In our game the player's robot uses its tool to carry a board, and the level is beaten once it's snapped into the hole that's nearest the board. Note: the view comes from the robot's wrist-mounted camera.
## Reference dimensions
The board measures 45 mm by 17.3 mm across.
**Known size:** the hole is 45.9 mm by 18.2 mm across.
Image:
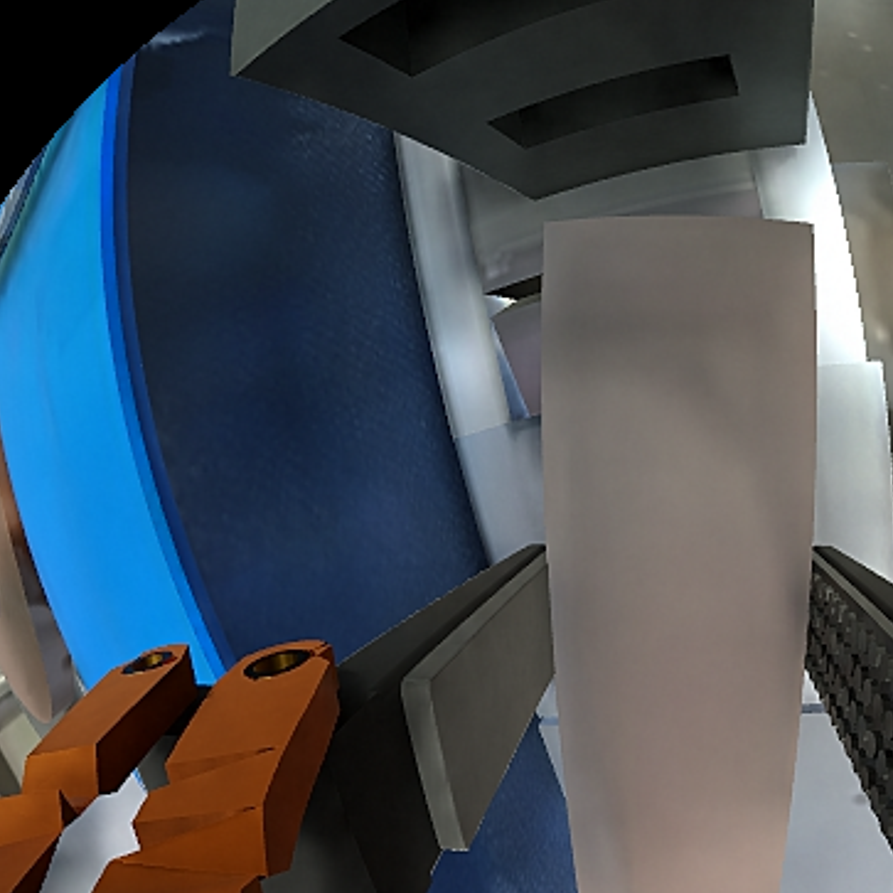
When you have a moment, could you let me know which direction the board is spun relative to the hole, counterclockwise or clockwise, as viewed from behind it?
Clockwise

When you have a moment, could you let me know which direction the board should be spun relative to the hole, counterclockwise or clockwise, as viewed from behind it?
Counterclockwise

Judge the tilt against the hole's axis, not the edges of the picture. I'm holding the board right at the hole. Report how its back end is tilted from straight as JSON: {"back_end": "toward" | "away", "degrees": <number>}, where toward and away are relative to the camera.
{"back_end": "toward", "degrees": 8}

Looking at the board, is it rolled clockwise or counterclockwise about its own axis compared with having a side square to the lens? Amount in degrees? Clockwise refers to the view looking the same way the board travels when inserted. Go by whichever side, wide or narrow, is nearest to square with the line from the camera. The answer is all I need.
0°

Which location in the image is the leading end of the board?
(678, 234)

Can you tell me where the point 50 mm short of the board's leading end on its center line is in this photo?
(679, 496)

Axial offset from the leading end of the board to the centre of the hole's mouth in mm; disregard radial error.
33 mm

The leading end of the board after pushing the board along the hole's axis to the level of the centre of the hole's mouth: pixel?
(647, 89)

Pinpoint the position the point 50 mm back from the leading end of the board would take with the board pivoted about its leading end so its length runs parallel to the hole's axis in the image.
(723, 489)
